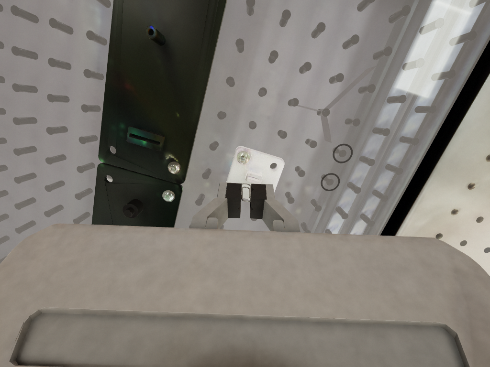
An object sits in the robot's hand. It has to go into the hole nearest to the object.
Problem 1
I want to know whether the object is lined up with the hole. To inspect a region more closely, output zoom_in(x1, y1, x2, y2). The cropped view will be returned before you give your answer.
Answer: zoom_in(180, 140, 280, 240)
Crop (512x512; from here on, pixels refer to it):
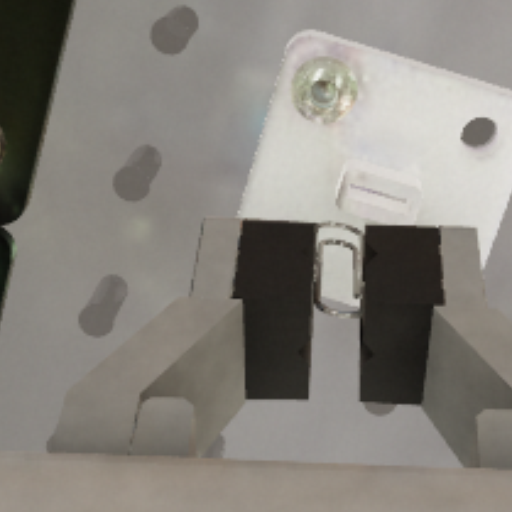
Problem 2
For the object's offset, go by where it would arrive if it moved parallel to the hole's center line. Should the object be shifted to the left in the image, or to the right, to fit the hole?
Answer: It should be shifted to the right.
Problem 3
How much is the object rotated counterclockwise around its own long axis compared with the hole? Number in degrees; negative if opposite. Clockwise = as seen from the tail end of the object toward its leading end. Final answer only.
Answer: 7
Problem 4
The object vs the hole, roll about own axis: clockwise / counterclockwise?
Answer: counterclockwise
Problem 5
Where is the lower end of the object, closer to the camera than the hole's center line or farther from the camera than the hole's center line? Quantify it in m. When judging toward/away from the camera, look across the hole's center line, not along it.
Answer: 0.0025 m farther
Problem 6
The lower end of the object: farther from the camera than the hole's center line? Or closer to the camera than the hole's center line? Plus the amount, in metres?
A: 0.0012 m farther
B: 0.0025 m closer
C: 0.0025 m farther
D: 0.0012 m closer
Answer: C
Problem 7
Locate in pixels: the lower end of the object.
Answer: (338, 224)
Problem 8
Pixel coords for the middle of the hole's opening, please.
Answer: (379, 199)
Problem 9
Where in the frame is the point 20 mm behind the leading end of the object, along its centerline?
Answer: (337, 271)
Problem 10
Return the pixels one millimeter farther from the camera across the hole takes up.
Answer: 6.3
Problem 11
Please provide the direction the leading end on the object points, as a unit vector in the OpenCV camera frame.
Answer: [0.01, -0.31, 0.95]
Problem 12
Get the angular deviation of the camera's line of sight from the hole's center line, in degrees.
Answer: 17
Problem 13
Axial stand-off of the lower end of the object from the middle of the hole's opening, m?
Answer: 0.0037 m
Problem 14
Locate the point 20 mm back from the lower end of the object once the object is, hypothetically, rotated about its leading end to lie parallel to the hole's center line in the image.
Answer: (338, 271)
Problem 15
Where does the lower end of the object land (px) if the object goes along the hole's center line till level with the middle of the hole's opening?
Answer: (338, 216)
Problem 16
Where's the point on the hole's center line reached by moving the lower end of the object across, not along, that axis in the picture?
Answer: (379, 206)
